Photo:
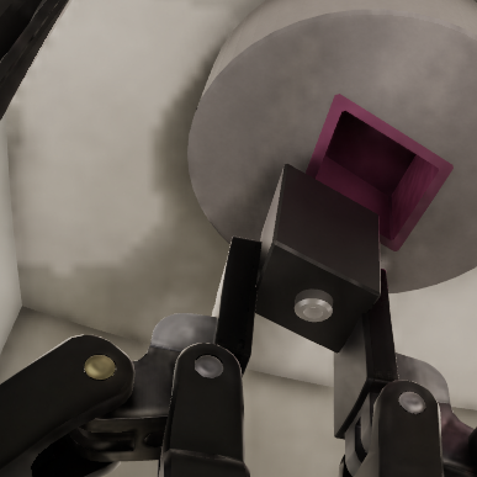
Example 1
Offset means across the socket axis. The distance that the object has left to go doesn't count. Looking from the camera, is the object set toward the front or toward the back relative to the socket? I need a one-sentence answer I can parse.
It is set toward the back.
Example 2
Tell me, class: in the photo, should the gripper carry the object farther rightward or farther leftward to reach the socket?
It should carry it farther rightward.
